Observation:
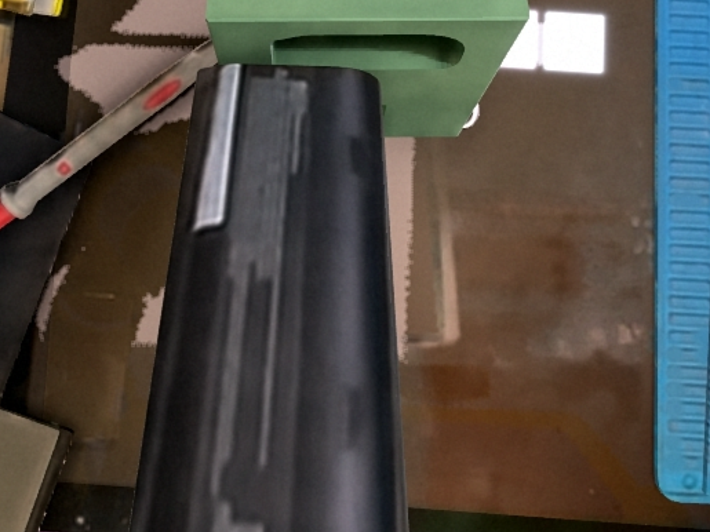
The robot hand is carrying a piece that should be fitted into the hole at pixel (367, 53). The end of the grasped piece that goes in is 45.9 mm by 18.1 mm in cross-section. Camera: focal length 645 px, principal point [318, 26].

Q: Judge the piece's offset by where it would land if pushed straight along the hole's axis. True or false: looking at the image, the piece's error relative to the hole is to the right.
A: False

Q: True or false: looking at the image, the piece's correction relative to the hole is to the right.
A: True

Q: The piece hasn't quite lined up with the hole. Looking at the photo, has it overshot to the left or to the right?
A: It has overshot to the left.

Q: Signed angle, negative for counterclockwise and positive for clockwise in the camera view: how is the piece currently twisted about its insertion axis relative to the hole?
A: 1.8°

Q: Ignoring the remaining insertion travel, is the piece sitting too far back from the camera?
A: Yes.

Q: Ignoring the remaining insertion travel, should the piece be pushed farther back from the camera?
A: No.

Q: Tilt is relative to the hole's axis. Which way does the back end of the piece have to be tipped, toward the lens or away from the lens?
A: Away from the lens
